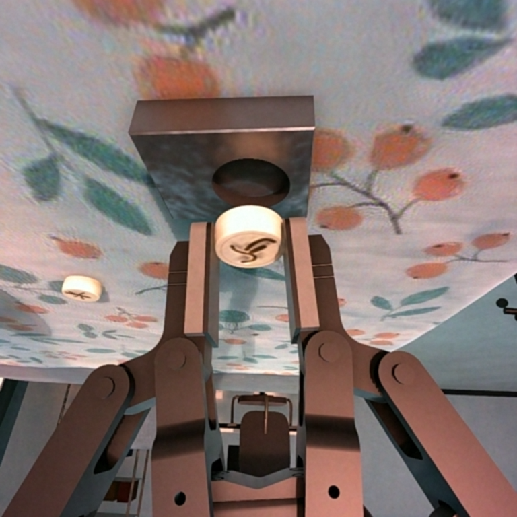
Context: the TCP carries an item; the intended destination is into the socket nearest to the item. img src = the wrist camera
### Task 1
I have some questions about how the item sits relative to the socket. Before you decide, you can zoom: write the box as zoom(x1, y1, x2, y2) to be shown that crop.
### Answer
zoom(160, 120, 340, 300)
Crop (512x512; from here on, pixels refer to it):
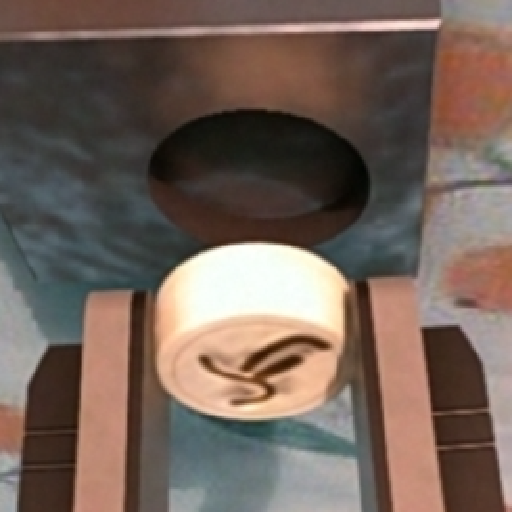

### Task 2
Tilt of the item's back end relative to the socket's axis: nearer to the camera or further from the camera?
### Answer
Nearer

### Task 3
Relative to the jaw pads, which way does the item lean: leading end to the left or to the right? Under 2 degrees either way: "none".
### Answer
none

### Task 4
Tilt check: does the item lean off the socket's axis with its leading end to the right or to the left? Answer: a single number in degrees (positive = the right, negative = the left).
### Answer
-4.0

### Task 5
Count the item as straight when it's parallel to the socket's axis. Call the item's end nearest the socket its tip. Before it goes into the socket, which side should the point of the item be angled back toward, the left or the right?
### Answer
It should be angled back toward the right.

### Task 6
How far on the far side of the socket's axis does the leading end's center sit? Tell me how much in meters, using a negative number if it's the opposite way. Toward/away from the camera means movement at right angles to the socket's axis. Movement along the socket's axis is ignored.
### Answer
0.0073

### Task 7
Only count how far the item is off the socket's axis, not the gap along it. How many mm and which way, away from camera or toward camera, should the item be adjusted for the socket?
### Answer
7.3 mm toward the camera.
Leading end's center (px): [254, 304]
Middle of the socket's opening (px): [258, 188]
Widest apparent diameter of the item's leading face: 197 px
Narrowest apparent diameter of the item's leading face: 118 px
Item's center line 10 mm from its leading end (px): [256, 370]
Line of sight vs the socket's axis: 51.1 degrees

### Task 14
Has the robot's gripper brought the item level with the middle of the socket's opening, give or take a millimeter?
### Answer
No
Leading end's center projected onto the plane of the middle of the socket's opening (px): [259, 224]
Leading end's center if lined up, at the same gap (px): [253, 270]
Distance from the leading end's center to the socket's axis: 0.0073 m
